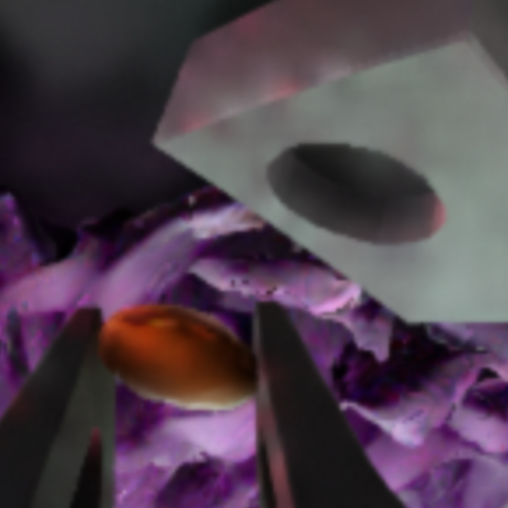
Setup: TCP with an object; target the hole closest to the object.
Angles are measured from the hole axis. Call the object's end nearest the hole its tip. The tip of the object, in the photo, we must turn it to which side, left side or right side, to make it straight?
right

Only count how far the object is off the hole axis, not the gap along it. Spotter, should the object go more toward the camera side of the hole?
Yes

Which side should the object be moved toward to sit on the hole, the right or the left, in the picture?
right
